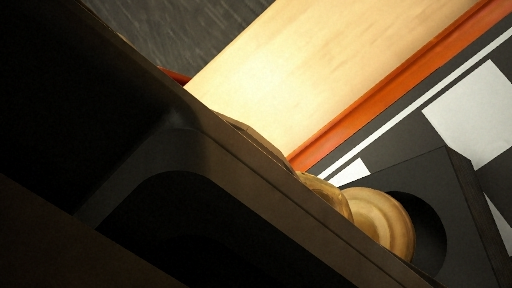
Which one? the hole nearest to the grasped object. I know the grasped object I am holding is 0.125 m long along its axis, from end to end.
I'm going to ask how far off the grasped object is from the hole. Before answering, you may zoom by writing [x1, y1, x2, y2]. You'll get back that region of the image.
[290, 88, 490, 288]
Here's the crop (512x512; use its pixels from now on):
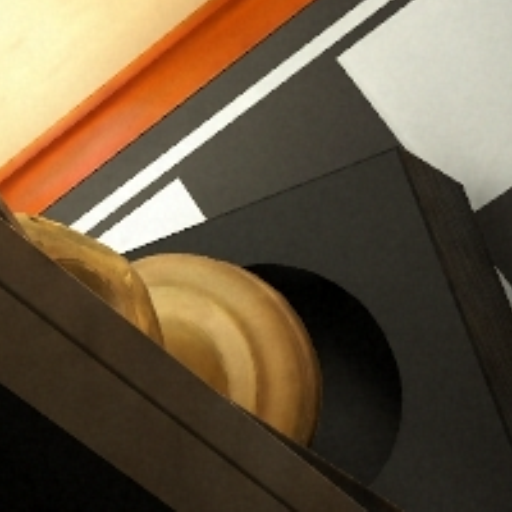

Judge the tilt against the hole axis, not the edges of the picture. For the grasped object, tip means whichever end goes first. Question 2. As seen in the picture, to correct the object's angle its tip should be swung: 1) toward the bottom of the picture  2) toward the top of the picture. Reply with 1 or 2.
2

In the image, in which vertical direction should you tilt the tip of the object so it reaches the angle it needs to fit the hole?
Up

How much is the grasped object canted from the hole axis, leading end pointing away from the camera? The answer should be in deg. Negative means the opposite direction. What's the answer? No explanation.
0
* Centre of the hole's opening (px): [269, 392]
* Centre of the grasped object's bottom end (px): [193, 389]
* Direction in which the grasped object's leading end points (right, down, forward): [0.53, 0.21, 0.82]
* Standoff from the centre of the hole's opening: 33.1 mm
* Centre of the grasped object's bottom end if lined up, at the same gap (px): [192, 389]
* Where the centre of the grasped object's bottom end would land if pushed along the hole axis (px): [270, 391]
